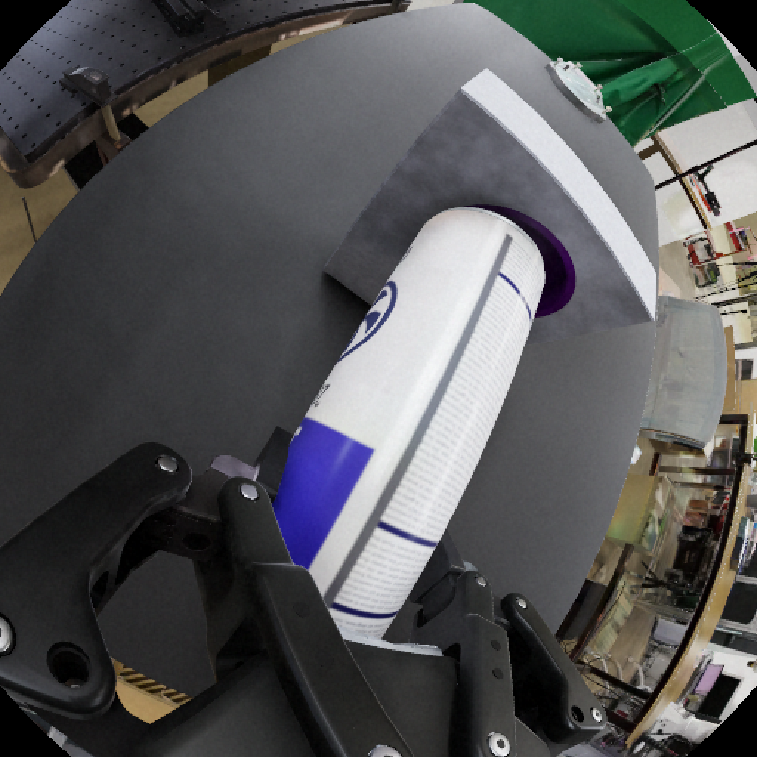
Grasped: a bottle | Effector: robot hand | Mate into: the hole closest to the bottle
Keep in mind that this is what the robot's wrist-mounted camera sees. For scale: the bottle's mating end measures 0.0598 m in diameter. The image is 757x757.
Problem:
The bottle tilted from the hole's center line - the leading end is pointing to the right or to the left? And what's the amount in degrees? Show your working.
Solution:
Leading end at (482, 258)
50 mm back along its center line: (439, 347)
If it were straight, that would be at (437, 346)
The difference has a component of 2.4 px to the right
At about 2.62 px/mm, that's 2.4 / 2.62 = 0.9 mm
Its back end leans asin(0.9 / 50) = 1° that way, so its leading end points to the left
Answer: Left, 1 degree

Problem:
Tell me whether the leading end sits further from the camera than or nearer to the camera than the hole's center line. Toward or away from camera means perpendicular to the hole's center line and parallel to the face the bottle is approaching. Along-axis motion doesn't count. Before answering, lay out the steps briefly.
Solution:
Leading end at (482, 258), hole at (500, 268)
Gap along the axis ≈ 3.3 mm
Pushed straight in, it lands at (484, 254)
Its miss has a component of 5.3 px nearer to the camera
Scale that way ≈ 1.42 px/mm
Offset = 5.3 / 1.42 = 3.7 mm
Answer: Nearer

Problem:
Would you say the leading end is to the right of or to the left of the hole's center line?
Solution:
Left

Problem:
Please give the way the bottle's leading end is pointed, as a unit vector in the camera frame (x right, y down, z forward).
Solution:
[0.47, -0.84, 0.28]
